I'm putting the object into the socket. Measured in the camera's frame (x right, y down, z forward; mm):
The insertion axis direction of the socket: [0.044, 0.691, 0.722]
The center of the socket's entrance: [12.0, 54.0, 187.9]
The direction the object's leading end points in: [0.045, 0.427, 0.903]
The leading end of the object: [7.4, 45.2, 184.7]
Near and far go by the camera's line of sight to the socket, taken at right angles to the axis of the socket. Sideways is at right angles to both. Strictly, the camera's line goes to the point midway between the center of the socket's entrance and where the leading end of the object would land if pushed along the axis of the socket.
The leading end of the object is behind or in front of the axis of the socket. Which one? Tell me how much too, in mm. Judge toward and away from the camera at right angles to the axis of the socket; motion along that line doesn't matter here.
4.0 mm behind

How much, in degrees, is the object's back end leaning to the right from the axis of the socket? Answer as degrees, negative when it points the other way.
0

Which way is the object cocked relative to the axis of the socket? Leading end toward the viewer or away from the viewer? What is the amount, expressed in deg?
18° away

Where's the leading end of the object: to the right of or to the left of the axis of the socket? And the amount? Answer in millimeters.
4.3 mm left
